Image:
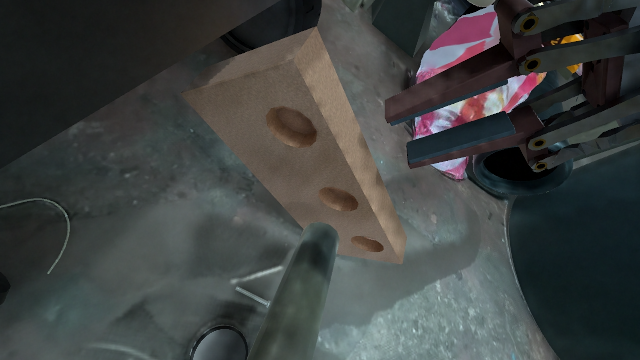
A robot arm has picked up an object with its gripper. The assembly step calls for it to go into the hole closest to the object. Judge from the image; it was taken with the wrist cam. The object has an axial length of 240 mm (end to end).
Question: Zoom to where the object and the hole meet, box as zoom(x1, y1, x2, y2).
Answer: zoom(190, 120, 430, 360)
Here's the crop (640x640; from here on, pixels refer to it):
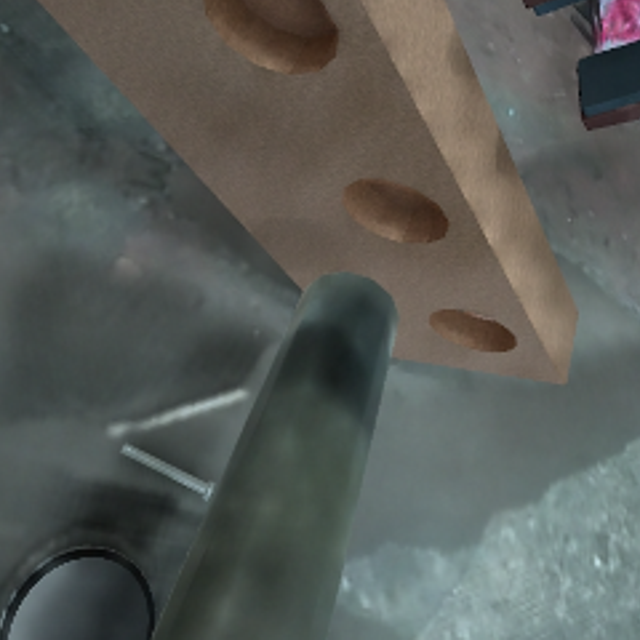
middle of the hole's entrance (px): (394, 213)
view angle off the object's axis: 42°
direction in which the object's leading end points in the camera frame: [0.24, -0.46, 0.85]
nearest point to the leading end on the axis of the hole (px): (359, 309)
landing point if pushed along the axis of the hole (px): (386, 212)
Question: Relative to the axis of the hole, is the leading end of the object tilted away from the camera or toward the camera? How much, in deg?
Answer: away, 27°
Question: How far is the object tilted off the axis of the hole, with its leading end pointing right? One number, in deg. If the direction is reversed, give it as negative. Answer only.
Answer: 0
